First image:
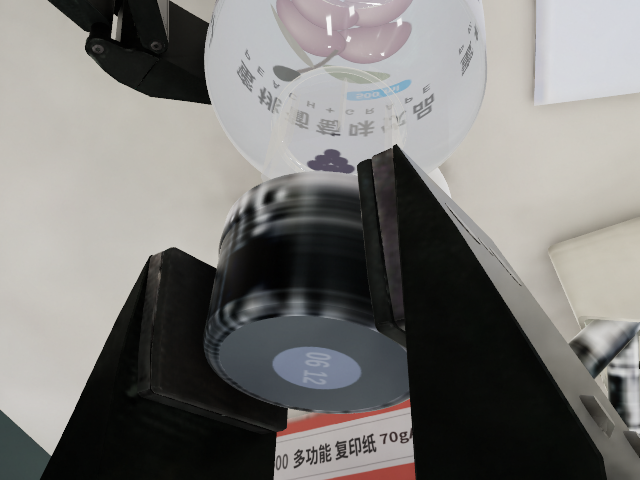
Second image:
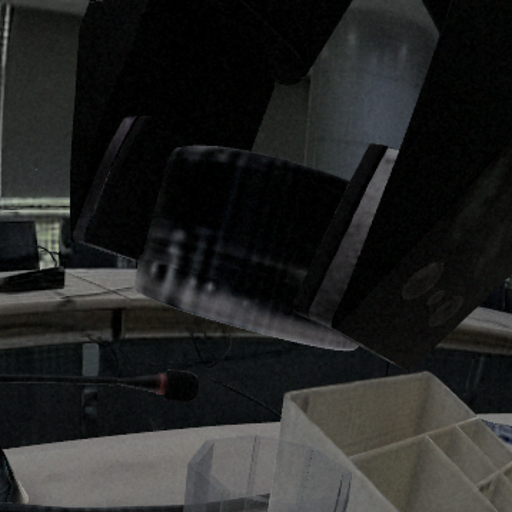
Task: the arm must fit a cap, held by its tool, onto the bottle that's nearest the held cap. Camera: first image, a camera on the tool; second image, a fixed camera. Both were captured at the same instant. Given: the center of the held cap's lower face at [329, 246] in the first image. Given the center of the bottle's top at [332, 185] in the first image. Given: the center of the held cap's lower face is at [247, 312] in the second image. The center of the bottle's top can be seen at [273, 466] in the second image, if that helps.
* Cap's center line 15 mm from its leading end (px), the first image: [319, 333]
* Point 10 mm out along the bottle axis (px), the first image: [329, 221]
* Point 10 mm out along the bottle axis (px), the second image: [282, 406]
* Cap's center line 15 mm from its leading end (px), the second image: [274, 209]
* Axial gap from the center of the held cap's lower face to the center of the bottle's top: 23.3 mm
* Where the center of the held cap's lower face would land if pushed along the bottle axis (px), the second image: [229, 463]
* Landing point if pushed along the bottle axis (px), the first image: [338, 155]
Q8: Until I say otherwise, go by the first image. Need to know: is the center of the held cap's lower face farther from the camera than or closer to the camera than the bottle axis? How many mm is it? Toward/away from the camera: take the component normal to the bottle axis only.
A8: 6.9 mm closer
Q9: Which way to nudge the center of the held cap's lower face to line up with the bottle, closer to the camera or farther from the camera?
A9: Farther
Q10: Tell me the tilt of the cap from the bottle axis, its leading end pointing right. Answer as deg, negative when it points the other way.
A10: 1
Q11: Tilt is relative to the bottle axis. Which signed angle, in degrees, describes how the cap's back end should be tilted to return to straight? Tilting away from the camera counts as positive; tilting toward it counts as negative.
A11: -8°
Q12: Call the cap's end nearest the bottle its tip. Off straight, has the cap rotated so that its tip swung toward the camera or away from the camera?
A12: Toward the camera
